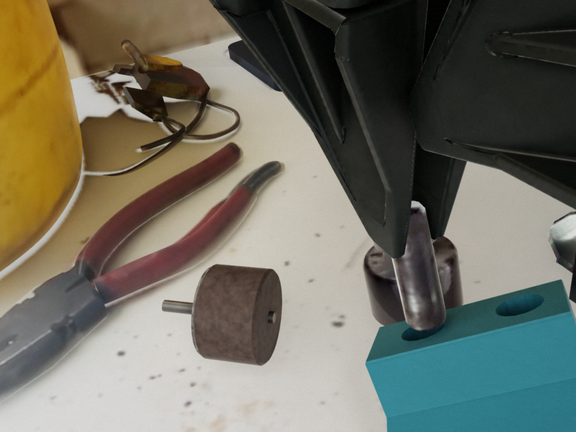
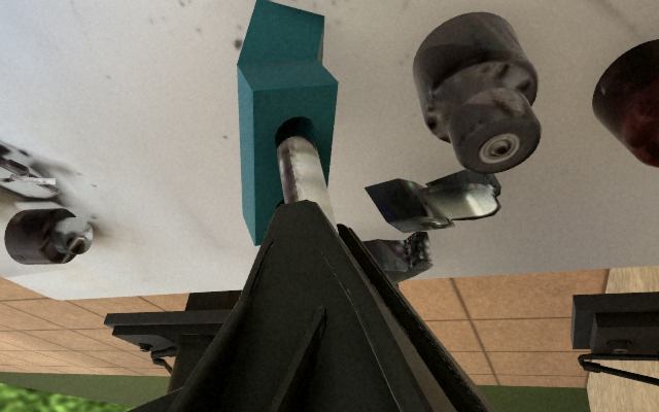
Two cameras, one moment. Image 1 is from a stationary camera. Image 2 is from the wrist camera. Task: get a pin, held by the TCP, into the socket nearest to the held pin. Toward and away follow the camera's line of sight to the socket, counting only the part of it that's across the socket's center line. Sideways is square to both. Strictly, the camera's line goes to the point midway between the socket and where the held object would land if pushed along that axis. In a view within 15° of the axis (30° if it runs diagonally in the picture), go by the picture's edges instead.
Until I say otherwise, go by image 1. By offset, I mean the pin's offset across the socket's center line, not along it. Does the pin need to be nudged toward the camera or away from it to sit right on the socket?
Away from it
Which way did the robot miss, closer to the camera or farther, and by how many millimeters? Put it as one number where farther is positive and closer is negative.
-1 mm
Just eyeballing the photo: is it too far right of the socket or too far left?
It's too far right.
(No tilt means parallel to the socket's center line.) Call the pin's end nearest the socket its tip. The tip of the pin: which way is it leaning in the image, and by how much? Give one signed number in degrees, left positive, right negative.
8°
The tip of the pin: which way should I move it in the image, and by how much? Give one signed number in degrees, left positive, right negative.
-8°
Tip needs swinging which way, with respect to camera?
Toward the camera.
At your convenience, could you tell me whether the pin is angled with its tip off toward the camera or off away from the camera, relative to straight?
Away
